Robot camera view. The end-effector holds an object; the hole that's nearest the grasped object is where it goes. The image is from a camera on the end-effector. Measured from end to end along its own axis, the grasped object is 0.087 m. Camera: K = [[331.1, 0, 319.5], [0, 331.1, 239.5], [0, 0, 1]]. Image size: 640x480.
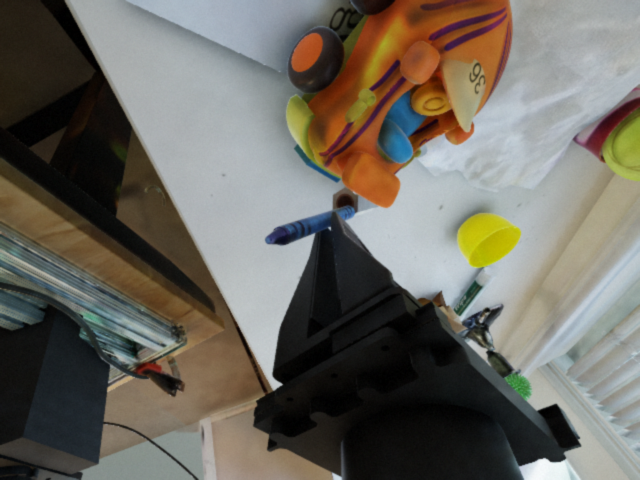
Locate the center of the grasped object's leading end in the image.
[348, 212]

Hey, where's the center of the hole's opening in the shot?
[344, 203]

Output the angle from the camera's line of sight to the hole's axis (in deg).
24

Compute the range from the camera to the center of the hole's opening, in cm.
21.4 cm

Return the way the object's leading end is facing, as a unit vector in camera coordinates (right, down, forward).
[0.45, -0.20, 0.87]

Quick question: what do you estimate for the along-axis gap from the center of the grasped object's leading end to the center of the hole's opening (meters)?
0.0021

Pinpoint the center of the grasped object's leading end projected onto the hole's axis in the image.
[343, 203]

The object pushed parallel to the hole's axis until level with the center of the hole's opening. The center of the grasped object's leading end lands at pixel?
[349, 211]

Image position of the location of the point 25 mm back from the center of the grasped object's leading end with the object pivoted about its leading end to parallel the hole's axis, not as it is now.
[331, 217]

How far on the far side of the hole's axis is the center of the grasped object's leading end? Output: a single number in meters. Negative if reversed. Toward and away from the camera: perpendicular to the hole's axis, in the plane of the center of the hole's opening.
-0.0020

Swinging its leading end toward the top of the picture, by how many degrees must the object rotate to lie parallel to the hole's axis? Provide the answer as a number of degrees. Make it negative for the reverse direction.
-2

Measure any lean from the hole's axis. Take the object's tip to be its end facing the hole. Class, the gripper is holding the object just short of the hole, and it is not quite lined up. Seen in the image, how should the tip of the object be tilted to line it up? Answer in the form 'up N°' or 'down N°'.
down 2°

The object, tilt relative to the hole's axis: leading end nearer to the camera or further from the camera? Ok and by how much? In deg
1° further
